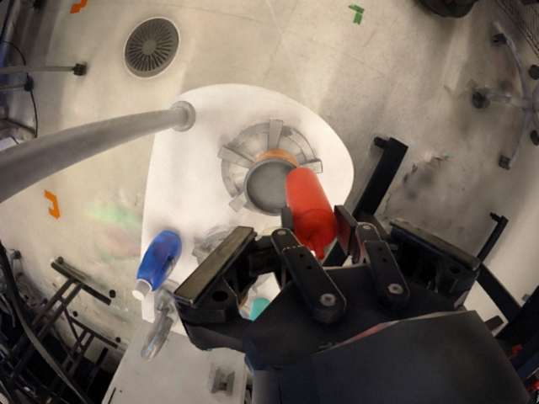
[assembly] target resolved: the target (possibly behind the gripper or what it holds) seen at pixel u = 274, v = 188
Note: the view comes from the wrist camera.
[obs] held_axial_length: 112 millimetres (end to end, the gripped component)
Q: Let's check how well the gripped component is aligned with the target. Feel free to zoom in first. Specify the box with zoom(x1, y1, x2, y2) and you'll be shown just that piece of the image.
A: zoom(200, 70, 390, 260)
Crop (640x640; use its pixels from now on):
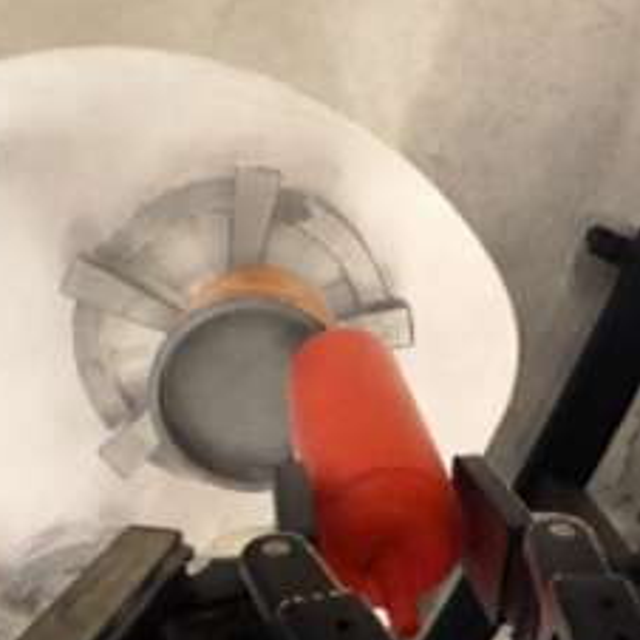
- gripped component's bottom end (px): [343, 378]
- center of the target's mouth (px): [251, 399]
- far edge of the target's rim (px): [263, 482]
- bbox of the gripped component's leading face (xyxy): [287, 325, 398, 428]
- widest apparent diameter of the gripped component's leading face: 112 px
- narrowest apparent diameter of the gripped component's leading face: 101 px
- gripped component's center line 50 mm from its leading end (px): [365, 460]
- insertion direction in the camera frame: [0.03, -0.40, 0.91]
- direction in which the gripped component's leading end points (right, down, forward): [0.02, -0.48, 0.88]
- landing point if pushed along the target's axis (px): [341, 372]
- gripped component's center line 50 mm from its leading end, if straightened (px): [363, 445]
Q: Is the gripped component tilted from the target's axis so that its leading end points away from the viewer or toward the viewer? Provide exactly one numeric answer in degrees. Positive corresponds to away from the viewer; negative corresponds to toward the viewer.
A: -5
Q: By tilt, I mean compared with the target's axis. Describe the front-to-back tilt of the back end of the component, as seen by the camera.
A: Leaning away from the camera
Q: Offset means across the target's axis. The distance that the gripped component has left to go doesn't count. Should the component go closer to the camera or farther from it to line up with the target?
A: Farther
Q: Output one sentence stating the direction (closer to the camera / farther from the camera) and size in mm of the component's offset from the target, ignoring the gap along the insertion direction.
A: The component is 5.4 mm closer to the camera.
